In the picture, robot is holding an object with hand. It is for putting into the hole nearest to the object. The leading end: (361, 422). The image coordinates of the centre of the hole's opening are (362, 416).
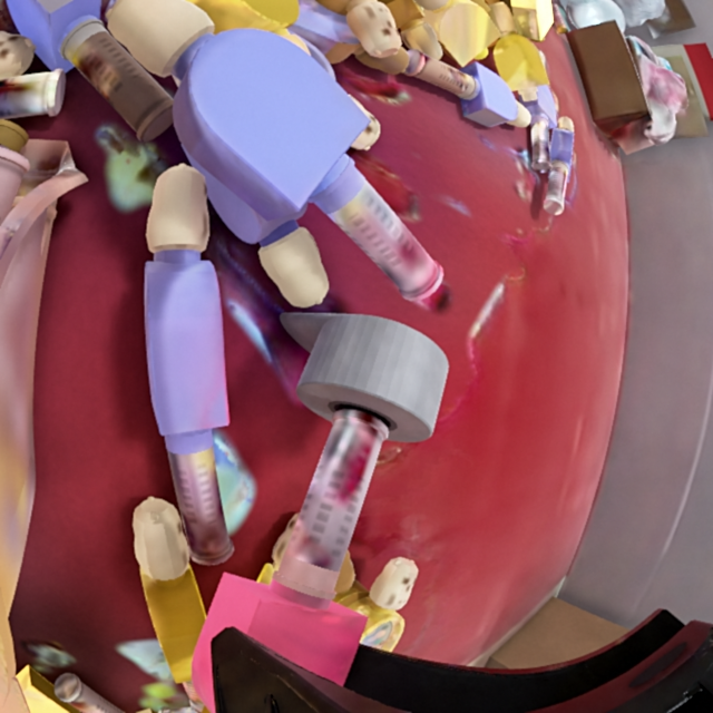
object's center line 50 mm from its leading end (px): (319, 542)
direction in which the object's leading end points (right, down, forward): [0.30, -0.81, 0.51]
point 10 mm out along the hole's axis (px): (354, 439)
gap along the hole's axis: 2.1 mm
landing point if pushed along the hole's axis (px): (362, 417)
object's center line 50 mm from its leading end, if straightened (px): (319, 541)

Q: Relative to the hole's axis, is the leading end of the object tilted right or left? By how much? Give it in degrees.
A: 0°

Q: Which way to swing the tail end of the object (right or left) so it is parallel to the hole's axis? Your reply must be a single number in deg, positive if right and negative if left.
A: 0

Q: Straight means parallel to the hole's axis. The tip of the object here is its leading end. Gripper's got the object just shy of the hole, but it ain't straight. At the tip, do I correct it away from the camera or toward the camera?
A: Toward
